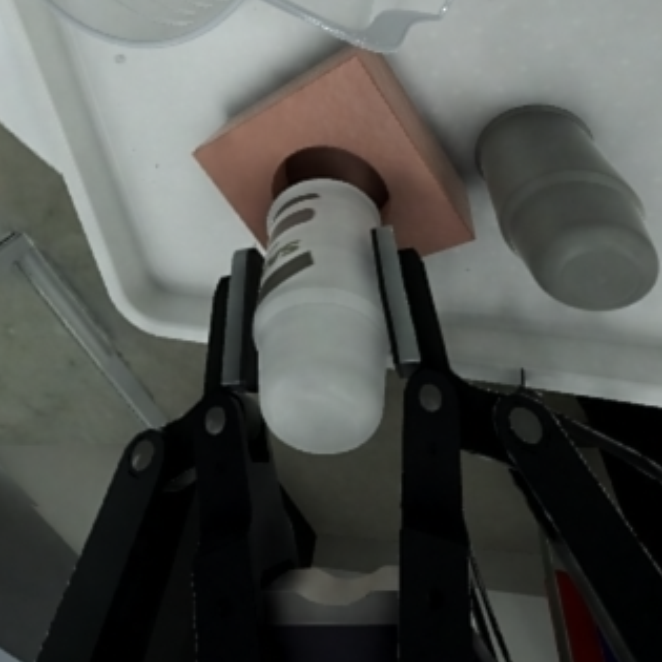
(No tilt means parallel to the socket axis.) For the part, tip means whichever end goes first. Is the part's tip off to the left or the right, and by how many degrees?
The left, 12°
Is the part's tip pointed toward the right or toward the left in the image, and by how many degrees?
Toward the left, 12°
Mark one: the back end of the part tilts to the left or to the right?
right
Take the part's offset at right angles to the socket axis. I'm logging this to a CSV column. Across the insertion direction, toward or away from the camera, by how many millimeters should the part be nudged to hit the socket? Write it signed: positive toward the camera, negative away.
6.9
